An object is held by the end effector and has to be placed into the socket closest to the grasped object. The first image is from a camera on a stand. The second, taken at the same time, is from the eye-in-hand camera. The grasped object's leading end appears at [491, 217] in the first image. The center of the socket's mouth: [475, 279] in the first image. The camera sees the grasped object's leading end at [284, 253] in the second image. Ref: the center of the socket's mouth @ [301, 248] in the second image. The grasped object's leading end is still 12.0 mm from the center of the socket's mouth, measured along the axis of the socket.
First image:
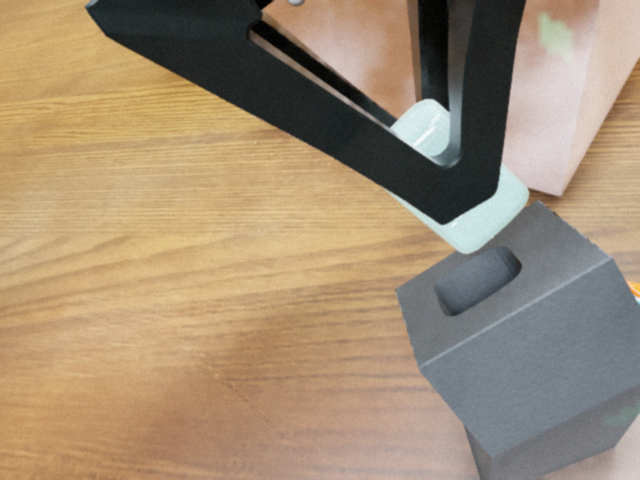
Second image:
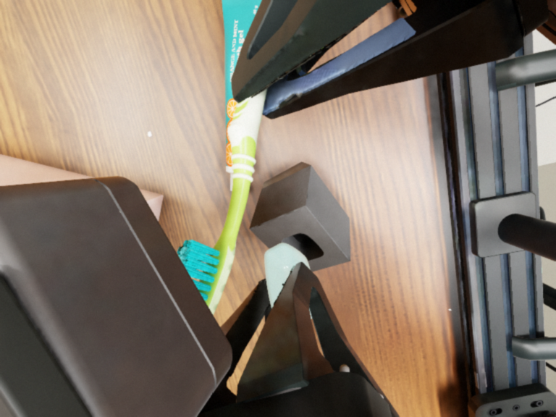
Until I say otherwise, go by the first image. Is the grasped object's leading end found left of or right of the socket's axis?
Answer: Right
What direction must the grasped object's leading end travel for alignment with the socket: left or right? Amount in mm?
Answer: 12.0 mm left
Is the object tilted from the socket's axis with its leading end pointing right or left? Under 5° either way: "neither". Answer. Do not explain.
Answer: Right
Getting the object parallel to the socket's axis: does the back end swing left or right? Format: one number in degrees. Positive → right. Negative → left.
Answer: 11
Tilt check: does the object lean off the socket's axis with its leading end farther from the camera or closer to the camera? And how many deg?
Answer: 12° farther
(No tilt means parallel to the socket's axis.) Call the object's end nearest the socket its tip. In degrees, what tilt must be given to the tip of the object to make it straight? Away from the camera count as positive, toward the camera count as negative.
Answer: -12°
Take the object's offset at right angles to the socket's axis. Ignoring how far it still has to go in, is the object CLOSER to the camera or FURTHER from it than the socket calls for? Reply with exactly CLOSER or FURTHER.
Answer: FURTHER
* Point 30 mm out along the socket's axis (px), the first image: [415, 193]
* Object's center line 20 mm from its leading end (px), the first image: [443, 173]
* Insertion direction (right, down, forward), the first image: [0.60, 0.73, 0.33]
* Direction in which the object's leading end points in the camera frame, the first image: [0.74, 0.51, 0.44]
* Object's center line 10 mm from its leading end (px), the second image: [287, 268]
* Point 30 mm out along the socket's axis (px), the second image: [296, 292]
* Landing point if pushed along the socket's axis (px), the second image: [287, 236]
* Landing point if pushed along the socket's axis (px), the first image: [512, 251]
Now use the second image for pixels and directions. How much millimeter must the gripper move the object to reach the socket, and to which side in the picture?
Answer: 9.3 mm to the right
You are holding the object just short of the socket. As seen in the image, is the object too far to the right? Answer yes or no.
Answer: No
